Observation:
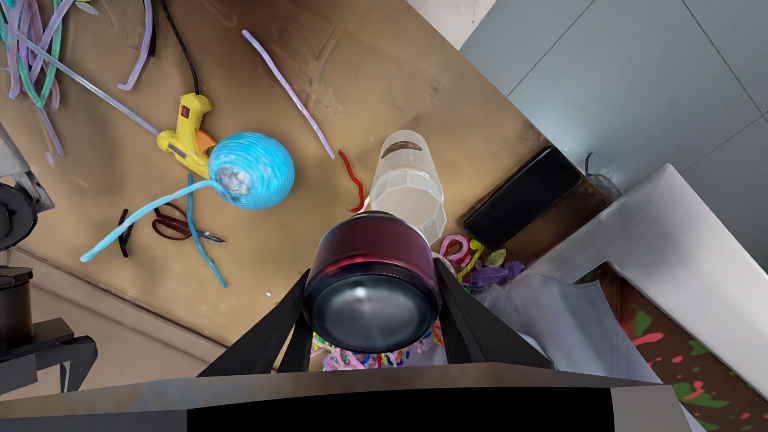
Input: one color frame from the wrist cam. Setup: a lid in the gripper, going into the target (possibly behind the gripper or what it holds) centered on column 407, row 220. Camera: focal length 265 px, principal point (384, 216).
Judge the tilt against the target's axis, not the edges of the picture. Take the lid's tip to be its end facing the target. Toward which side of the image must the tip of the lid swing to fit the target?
Right
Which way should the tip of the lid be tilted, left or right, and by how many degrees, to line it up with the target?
Right, 3.9 degrees
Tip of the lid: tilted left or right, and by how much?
Left by 3.9°
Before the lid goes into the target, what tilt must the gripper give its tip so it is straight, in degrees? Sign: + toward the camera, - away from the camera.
-3.1°
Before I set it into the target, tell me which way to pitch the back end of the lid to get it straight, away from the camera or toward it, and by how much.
Toward the camera by 3.1°
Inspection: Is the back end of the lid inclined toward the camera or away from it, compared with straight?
The back end is inclined 3.1° away from the camera.
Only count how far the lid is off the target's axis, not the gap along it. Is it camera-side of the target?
Yes.
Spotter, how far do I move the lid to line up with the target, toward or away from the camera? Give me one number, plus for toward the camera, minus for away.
-3.1 mm
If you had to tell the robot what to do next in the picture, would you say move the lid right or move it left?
I'd say move it right.
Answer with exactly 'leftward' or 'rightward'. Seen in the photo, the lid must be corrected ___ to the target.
rightward
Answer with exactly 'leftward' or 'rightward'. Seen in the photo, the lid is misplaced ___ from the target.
leftward
